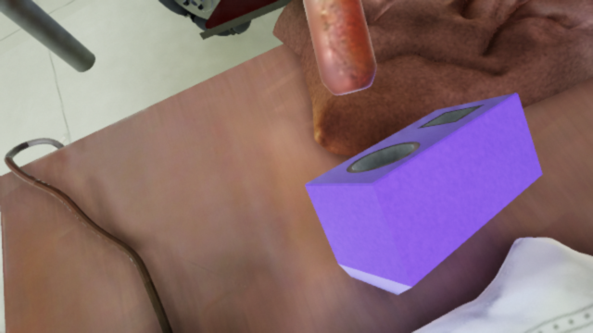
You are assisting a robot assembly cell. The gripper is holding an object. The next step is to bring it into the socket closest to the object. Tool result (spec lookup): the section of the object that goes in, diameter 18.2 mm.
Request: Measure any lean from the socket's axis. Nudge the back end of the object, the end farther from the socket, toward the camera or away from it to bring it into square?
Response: Toward the camera
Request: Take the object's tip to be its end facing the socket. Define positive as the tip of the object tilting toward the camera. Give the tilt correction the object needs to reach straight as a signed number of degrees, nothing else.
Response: -5
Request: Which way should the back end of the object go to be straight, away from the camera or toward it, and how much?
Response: Toward the camera, 5 degrees.
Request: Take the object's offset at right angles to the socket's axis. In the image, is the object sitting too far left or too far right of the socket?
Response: Left
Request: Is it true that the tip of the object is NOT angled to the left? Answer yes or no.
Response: no
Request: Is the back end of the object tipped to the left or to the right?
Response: right
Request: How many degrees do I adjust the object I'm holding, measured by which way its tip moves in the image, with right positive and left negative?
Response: 8°
